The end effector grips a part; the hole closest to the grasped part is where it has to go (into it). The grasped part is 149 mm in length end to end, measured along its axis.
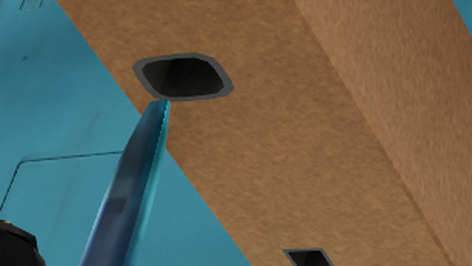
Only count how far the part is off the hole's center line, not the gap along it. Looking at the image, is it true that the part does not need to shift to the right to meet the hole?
No
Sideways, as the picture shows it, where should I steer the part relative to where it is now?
Further right
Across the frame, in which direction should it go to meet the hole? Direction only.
right
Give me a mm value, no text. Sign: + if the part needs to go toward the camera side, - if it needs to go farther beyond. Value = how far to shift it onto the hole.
-2
